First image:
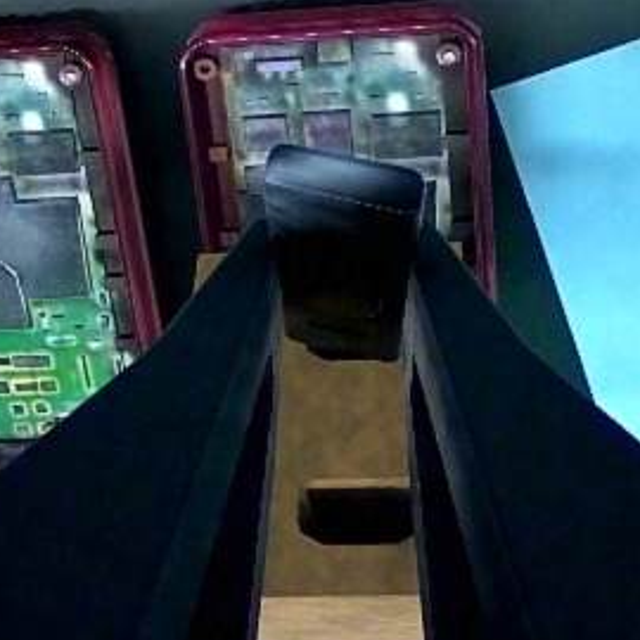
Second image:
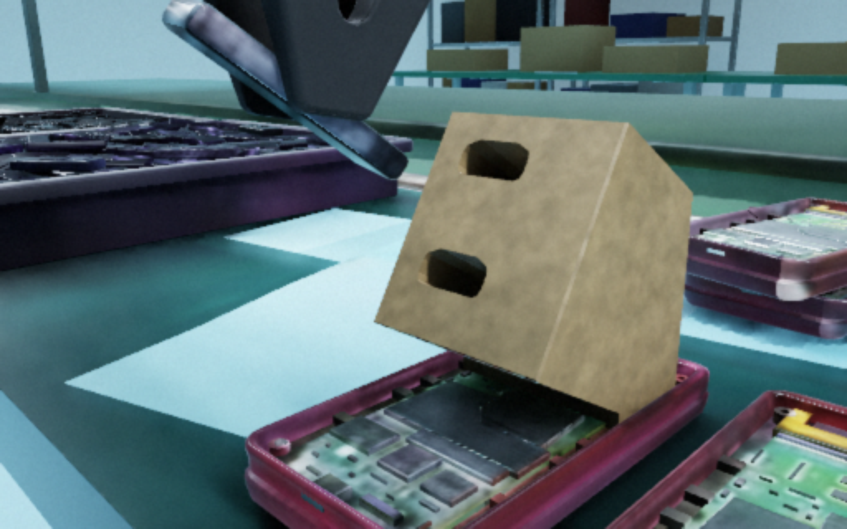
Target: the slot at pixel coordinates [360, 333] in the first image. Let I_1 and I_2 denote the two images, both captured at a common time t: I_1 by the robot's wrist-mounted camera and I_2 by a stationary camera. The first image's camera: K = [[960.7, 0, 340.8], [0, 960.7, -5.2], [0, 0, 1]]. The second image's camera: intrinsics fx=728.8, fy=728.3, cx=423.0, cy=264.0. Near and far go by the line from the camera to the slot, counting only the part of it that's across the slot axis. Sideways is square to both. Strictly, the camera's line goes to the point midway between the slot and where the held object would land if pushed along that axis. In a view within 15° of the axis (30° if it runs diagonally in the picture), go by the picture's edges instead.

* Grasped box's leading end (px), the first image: (344, 335)
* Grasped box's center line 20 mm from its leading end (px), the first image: (343, 278)
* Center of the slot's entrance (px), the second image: (451, 271)
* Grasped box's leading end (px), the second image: (385, 163)
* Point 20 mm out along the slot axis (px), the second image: (392, 240)
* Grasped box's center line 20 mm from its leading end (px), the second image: (306, 105)
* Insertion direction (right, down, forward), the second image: [0.61, 0.31, 0.73]
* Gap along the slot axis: 28.3 mm
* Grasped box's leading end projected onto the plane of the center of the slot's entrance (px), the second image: (469, 215)
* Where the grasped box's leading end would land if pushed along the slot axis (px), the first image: (365, 414)

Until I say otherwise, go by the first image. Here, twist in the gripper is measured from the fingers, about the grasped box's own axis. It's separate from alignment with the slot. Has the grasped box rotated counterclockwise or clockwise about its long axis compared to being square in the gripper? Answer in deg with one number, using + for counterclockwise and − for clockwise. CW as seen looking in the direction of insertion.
-13

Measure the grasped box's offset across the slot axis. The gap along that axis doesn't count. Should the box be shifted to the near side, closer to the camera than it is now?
No

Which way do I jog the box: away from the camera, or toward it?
away

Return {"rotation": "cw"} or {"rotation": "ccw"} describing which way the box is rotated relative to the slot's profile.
{"rotation": "cw"}

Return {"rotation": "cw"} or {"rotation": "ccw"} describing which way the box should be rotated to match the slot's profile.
{"rotation": "ccw"}

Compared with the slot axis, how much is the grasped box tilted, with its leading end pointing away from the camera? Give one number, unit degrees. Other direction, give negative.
7

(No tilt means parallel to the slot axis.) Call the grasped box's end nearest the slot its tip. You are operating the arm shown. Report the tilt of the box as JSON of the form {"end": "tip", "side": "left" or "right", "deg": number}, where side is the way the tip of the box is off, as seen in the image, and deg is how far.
{"end": "tip", "side": "left", "deg": 5}

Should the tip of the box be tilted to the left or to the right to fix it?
The tip should be tilted to the right.

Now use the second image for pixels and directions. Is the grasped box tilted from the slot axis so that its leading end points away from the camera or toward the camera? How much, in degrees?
8° toward

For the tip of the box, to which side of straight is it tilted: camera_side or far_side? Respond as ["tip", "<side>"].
["tip", "camera_side"]
